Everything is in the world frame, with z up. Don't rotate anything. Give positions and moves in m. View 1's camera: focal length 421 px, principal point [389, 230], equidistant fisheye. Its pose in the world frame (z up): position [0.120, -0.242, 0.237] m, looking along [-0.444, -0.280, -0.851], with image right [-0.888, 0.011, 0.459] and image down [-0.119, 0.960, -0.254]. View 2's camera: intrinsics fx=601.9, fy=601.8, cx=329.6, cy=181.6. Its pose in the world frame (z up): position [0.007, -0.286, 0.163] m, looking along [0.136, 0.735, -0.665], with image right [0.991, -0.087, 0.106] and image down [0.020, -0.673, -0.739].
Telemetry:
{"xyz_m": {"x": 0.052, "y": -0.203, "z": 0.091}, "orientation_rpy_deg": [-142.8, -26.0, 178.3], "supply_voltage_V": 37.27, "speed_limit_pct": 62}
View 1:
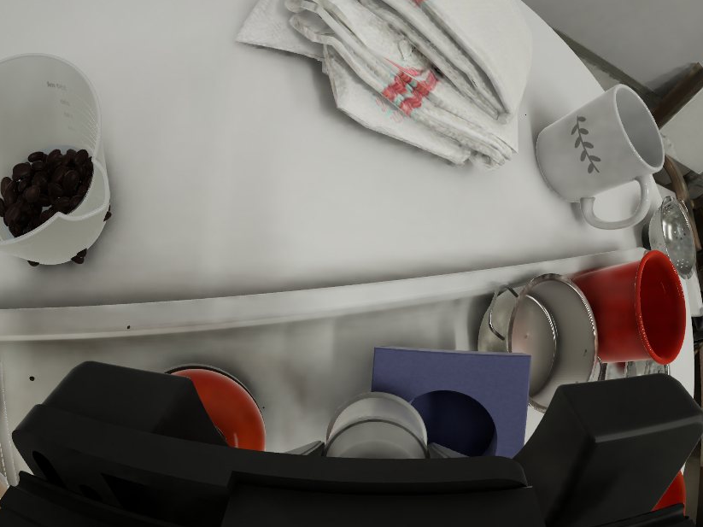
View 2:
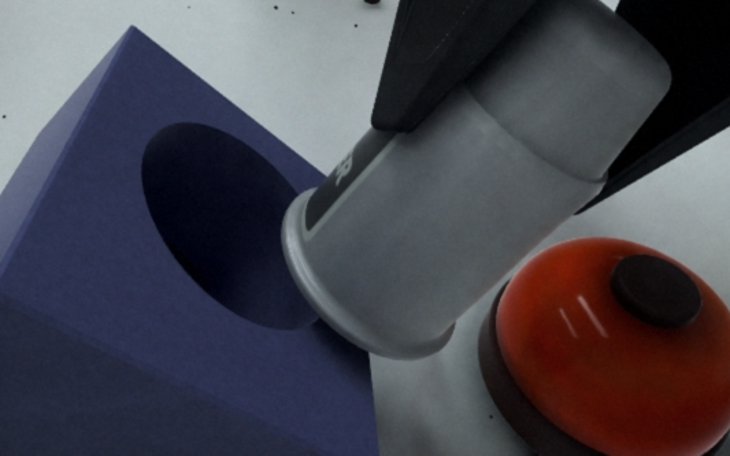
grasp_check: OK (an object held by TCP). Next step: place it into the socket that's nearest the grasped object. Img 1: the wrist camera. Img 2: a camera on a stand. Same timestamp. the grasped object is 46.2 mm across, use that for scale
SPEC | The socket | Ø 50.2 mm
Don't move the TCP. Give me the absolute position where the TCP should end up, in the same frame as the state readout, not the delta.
{"x": 0.052, "y": -0.203, "z": 0.091}
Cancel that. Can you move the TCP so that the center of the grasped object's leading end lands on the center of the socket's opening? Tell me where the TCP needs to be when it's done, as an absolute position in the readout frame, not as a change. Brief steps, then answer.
Now at {"x": 0.052, "y": -0.203, "z": 0.091}
Move by {"x": -0.027, "y": 0.002, "z": 0.014}
x: 0.052 - 0.027 = 0.025
y: -0.203 + 0.002 = -0.201
z: 0.091 + 0.014 = 0.105
Answer: {"x": 0.025, "y": -0.201, "z": 0.105}
